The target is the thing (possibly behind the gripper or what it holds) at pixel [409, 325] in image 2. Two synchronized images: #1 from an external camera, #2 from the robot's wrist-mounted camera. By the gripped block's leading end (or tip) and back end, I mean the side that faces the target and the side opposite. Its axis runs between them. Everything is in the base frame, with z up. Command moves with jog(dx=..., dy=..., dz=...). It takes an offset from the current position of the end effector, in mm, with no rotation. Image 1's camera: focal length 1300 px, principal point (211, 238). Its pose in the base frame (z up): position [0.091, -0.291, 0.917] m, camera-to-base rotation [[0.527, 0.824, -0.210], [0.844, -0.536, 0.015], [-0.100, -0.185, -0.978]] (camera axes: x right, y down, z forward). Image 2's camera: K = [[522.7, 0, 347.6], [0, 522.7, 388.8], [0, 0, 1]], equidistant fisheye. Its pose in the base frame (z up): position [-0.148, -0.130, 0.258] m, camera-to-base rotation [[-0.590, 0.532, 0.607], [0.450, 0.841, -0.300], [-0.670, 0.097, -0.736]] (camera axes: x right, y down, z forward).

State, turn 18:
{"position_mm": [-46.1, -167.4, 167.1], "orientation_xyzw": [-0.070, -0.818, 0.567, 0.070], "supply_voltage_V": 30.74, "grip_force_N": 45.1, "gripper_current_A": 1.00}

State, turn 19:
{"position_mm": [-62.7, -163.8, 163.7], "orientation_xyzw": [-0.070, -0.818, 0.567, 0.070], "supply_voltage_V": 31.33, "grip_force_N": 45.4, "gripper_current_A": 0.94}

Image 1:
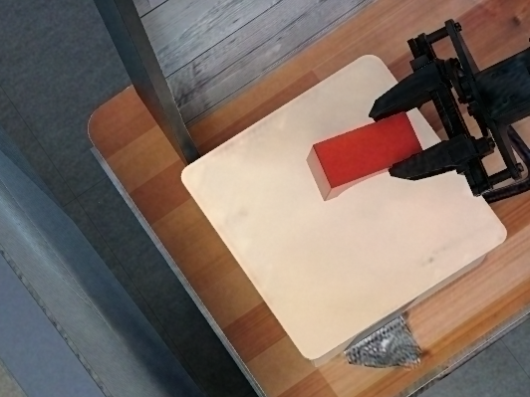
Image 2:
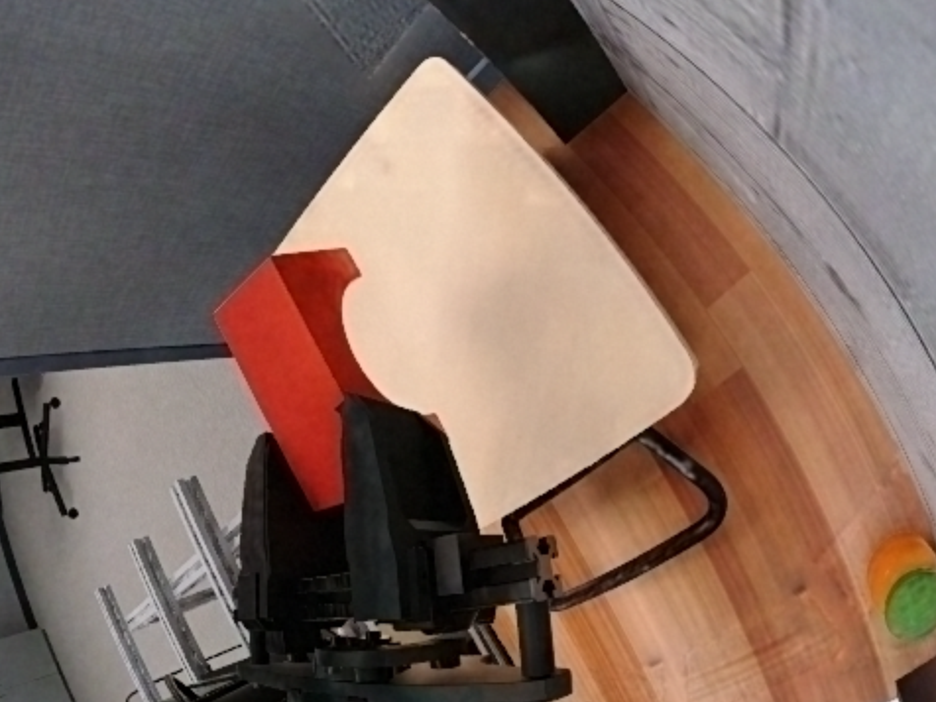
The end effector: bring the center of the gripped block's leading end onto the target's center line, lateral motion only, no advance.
jog(dx=6.4, dy=-17.9, dz=0.0)

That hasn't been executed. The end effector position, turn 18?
[-46.1, -167.4, 167.1]
